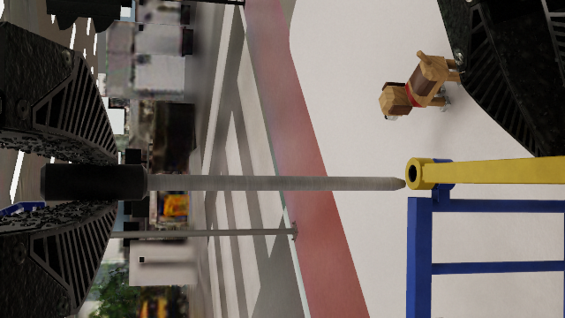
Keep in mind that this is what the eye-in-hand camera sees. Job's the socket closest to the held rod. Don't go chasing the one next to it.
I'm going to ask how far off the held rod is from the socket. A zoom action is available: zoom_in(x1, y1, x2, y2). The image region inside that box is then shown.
zoom_in(310, 130, 430, 250)
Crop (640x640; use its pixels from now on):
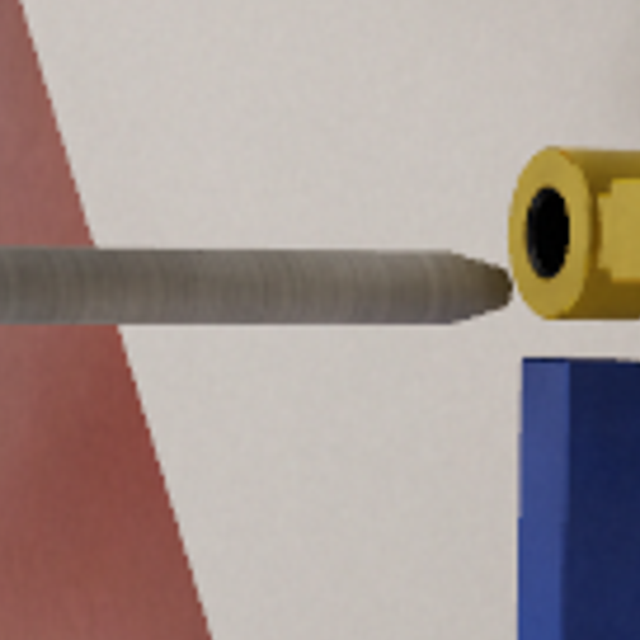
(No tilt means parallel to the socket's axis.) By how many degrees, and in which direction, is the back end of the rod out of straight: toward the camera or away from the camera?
6.4°, toward the camera
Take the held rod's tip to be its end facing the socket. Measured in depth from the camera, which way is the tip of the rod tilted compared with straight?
Away from the camera
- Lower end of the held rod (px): [500, 288]
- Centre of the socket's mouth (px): [546, 233]
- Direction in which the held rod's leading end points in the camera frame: [0.93, 0.02, 0.37]
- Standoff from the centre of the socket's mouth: 2.7 mm
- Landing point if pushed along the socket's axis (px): [530, 288]
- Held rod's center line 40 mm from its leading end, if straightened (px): [34, 279]
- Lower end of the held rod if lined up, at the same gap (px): [516, 232]
